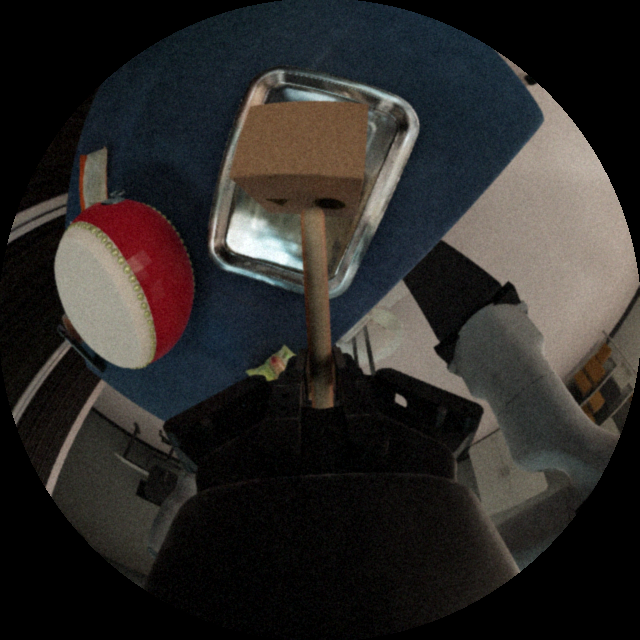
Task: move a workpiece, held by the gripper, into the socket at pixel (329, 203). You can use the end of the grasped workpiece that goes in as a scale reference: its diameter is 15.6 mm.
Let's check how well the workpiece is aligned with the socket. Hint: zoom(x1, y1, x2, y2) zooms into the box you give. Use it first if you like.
zoom(220, 170, 360, 310)
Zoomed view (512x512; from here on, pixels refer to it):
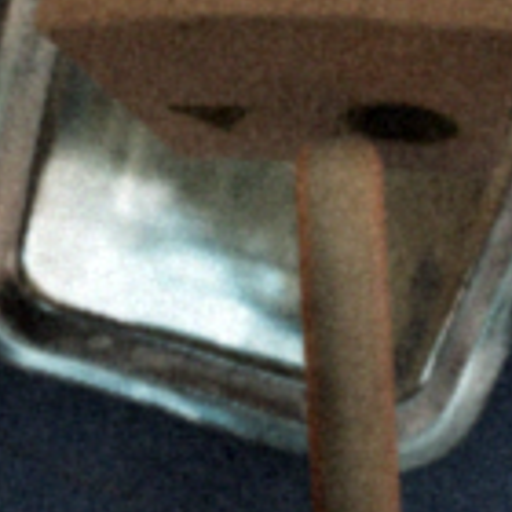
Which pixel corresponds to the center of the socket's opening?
(401,124)
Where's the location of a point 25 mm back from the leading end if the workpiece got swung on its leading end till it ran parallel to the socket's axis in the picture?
(319,269)
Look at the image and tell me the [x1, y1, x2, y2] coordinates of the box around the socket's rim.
[345, 103, 457, 142]
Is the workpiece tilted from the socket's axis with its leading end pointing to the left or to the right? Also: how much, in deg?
10° left
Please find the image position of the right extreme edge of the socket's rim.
(457,132)
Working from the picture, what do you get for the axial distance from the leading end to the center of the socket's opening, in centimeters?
0.7
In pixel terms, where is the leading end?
(336,138)
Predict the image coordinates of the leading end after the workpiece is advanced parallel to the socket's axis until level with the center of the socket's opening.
(341,104)
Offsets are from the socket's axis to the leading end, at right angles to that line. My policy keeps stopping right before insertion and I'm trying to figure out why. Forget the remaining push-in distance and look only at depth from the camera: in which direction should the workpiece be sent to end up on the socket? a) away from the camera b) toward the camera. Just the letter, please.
a
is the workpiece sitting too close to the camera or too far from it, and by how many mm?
too close to the camera, 7 mm
